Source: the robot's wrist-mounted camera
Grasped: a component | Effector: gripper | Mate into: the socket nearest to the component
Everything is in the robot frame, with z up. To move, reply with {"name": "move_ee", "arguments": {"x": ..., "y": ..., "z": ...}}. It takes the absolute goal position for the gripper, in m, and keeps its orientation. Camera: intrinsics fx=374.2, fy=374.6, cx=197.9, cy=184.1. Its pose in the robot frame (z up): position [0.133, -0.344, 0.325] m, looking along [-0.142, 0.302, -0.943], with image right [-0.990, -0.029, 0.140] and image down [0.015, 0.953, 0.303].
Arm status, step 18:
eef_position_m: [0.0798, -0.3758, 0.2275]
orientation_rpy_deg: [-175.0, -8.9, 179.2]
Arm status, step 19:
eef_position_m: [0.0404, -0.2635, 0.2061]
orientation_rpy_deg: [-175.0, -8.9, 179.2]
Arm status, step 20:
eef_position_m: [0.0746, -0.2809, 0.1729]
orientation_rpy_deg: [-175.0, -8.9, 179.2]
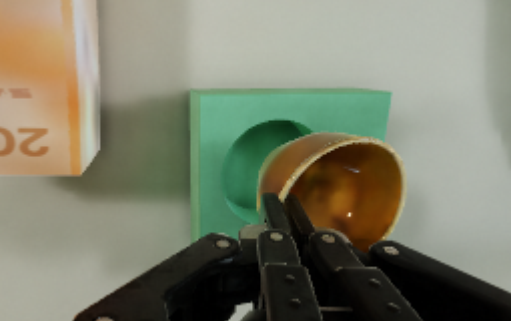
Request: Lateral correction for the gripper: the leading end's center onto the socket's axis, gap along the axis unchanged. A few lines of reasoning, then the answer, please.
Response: Now at [0.0746, -0.2809, 0.1729]
Move by [0.0037, 0.0037, 0.0000]
x: 0.0746 + 0.0037 = 0.0783
y: -0.2809 + 0.0037 = -0.2772
z: 0.1729 + 0.0000 = 0.1729
So: {"name": "move_ee", "arguments": {"x": 0.0783, "y": -0.2772, "z": 0.1729}}
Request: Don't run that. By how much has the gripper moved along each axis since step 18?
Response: [-0.0052, 0.0949, -0.0546]
